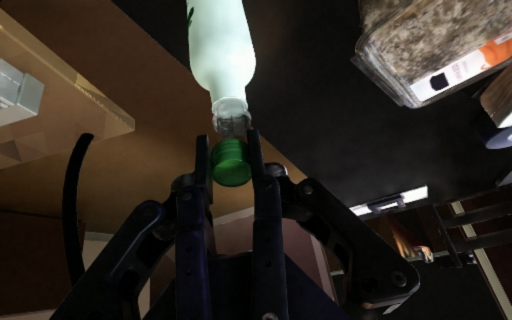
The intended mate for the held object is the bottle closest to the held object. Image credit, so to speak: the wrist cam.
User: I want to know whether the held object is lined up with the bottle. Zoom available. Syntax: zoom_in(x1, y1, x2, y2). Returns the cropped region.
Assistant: zoom_in(190, 120, 290, 220)
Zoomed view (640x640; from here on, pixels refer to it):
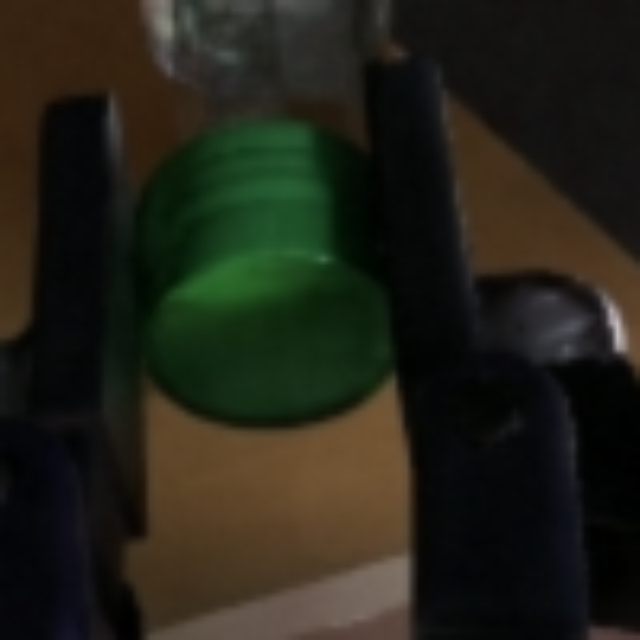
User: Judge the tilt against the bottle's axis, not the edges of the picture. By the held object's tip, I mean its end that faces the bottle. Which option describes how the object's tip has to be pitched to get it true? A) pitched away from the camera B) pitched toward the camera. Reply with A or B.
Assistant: B
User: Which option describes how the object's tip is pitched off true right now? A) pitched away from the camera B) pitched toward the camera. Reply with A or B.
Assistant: A
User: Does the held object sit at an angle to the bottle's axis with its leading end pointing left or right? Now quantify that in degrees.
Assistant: right, 3°
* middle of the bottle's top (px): [288, 147]
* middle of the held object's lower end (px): [266, 213]
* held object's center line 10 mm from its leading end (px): [271, 289]
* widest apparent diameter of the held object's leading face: 261 px
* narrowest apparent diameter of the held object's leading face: 188 px
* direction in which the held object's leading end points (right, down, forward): [-0.10, -0.72, 0.68]
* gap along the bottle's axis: 6.9 mm
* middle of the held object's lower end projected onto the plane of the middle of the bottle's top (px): [258, 151]
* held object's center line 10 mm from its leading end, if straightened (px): [279, 305]
